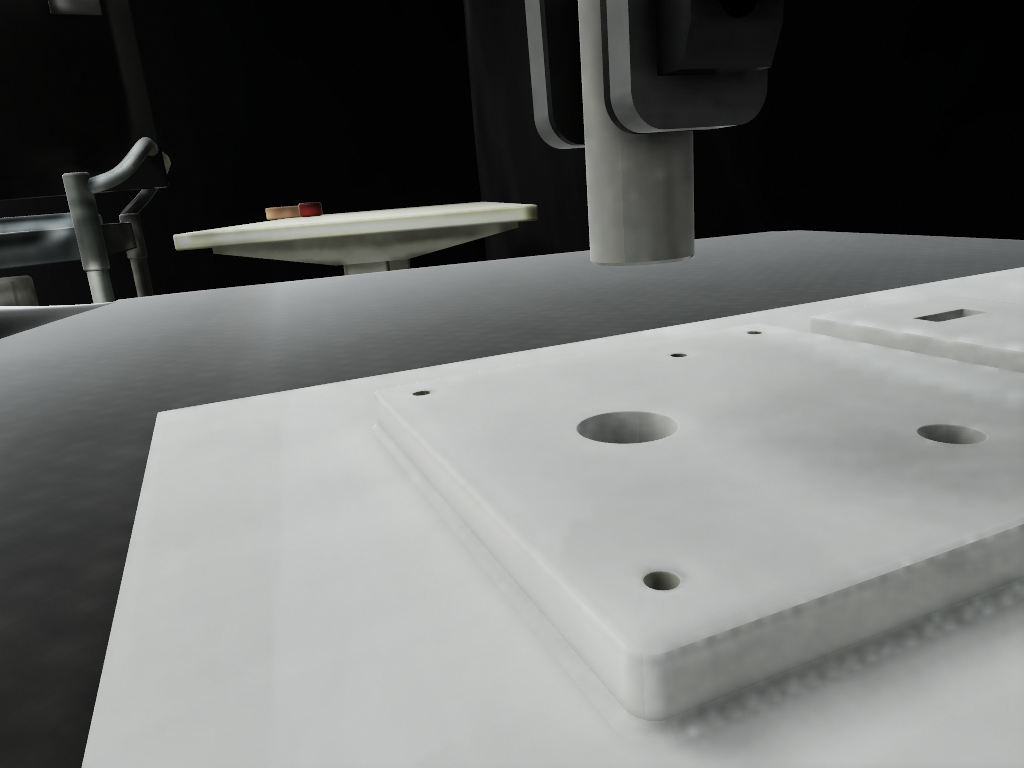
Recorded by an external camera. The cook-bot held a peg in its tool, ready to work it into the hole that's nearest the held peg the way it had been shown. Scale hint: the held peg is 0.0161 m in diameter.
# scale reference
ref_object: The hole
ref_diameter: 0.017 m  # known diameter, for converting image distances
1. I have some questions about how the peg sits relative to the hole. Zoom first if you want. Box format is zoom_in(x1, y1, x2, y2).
zoom_in(420, 10, 870, 460)
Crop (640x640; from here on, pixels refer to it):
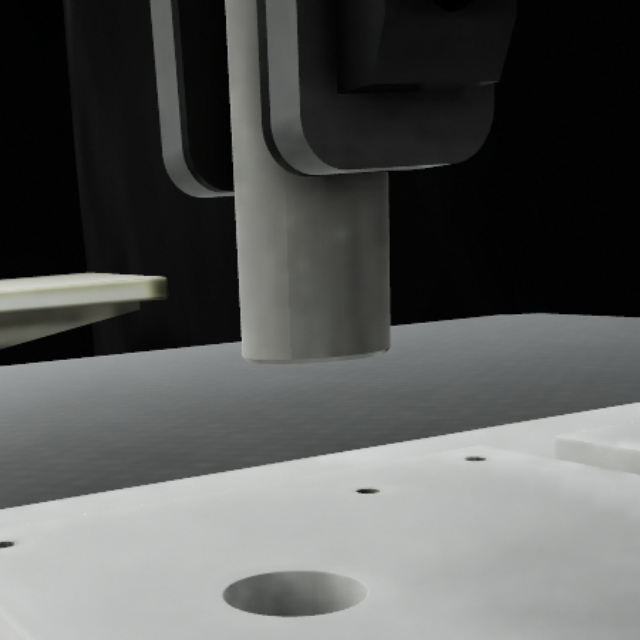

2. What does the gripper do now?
Move the peg 3 mm to the left and 4 mm away from the viewer. Then push it straight in.
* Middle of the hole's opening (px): [294, 591]
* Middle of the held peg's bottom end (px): [315, 355]
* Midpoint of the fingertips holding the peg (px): [313, 103]
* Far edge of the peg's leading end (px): [314, 349]
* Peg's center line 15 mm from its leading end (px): [311, 214]
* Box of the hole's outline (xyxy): [224, 570, 367, 615]
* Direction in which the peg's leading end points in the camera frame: [0.08, 0.97, 0.25]
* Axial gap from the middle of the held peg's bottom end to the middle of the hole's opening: 29 mm
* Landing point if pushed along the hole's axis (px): [323, 600]
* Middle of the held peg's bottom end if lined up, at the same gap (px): [285, 354]
